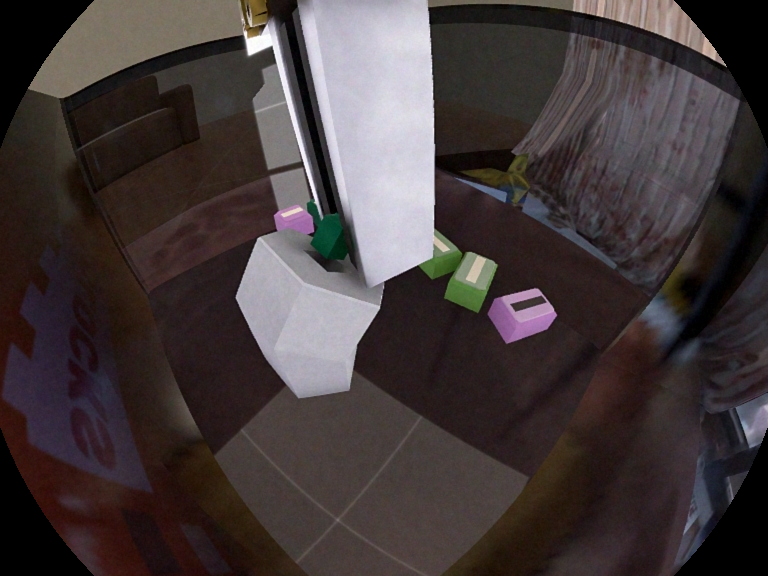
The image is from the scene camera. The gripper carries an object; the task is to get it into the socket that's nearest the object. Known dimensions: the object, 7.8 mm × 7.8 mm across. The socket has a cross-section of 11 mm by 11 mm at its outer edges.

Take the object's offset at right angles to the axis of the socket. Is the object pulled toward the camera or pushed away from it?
pushed
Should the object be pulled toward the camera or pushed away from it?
pulled
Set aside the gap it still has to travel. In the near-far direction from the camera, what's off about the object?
It's too far from the camera.
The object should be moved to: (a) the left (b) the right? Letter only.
b
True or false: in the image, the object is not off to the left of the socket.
False
